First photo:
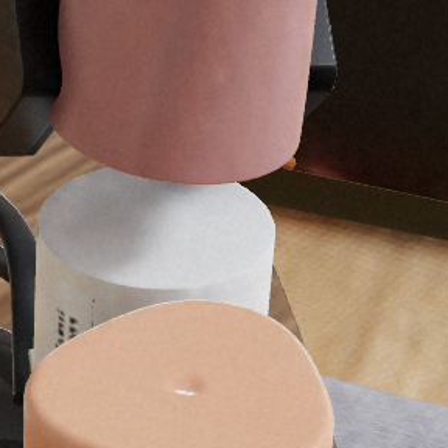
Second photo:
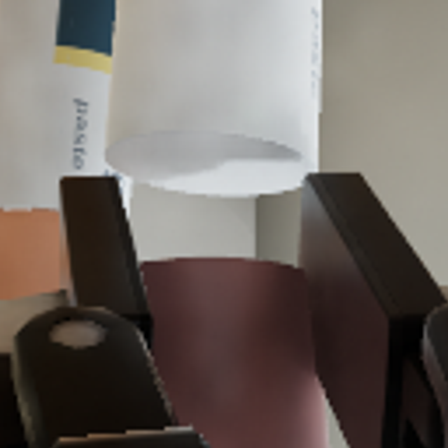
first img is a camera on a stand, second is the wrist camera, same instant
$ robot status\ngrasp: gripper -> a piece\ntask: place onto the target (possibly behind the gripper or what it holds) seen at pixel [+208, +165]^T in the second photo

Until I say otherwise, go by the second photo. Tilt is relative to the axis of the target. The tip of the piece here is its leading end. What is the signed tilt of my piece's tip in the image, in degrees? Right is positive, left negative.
-5.8°

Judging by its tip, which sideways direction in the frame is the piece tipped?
Left

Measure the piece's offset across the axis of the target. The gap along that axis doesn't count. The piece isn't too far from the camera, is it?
Yes, it is.
